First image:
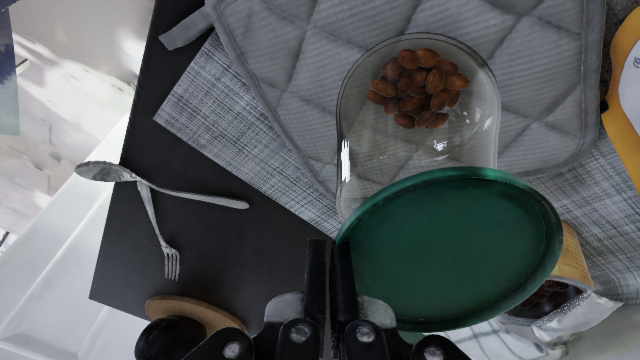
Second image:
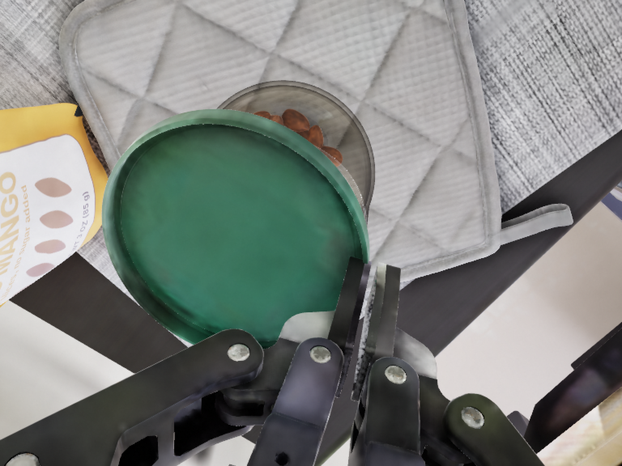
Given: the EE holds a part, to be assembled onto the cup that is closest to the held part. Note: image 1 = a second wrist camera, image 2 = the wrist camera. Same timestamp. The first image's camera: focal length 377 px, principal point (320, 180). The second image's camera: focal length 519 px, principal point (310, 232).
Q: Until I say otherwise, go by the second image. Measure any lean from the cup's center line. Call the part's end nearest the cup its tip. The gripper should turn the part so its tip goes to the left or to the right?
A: So the tip goes to the left.
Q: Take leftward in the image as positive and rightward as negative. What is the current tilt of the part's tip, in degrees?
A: -9.2°
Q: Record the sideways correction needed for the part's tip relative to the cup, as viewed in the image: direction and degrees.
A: Left, 9.2°
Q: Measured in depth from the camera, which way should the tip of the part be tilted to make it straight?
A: Away from the camera
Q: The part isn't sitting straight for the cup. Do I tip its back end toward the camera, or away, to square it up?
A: Toward
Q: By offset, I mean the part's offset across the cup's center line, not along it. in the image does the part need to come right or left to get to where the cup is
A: right
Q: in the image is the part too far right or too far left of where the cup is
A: too far left
